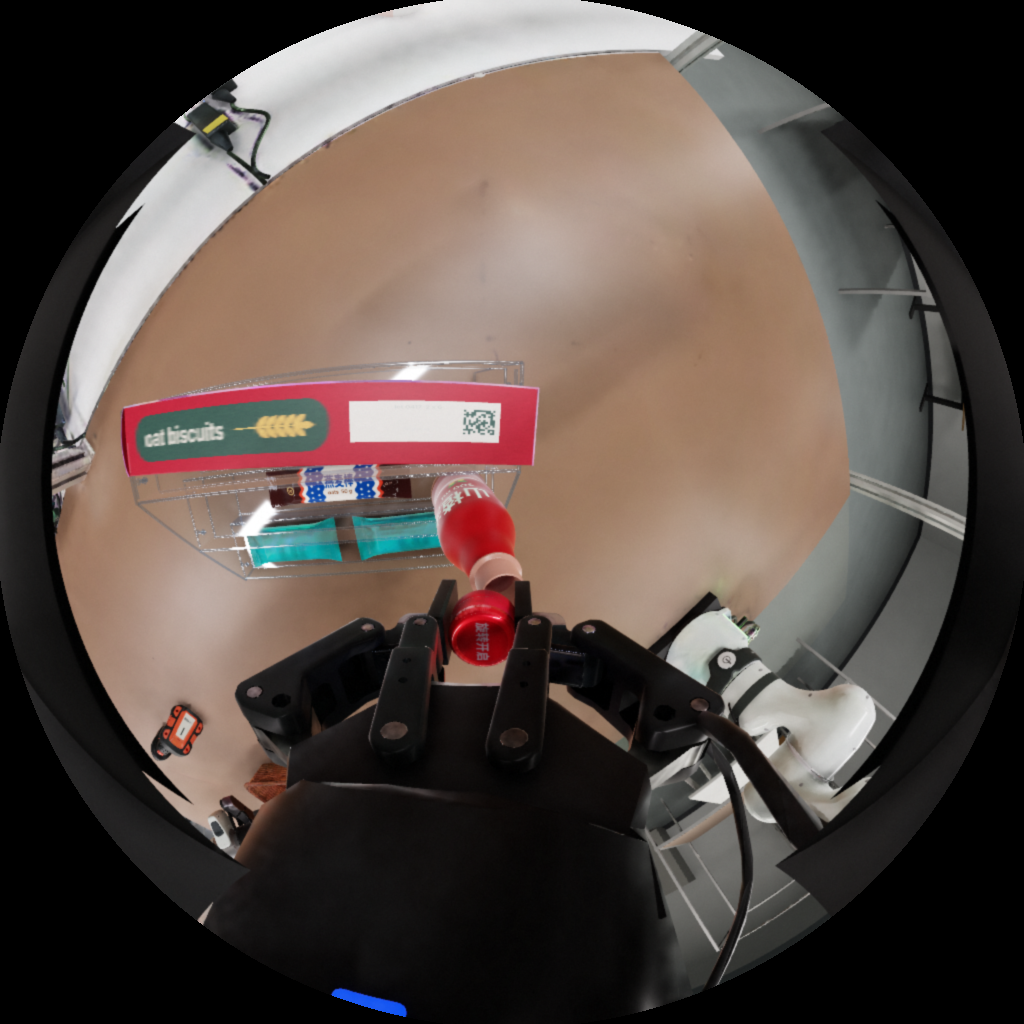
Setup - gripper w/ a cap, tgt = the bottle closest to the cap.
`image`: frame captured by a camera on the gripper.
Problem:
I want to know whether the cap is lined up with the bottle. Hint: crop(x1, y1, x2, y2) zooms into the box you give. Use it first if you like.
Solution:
crop(410, 520, 580, 690)
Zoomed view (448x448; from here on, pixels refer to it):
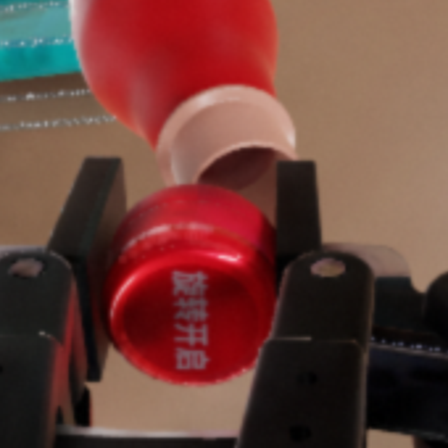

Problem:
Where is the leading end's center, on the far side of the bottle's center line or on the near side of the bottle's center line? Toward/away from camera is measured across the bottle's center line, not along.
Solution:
Near side

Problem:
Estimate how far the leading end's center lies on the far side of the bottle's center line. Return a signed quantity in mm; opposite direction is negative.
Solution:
-6

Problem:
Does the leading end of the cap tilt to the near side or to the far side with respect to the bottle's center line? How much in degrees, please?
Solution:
Far side, 11°
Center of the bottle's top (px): [248, 196]
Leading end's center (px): [196, 257]
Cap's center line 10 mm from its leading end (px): [193, 289]
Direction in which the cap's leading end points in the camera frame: [-0.02, -0.23, 0.97]
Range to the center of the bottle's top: 17.6 cm
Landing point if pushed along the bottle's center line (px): [176, 195]
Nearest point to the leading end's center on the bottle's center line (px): [275, 256]
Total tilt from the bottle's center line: 15°
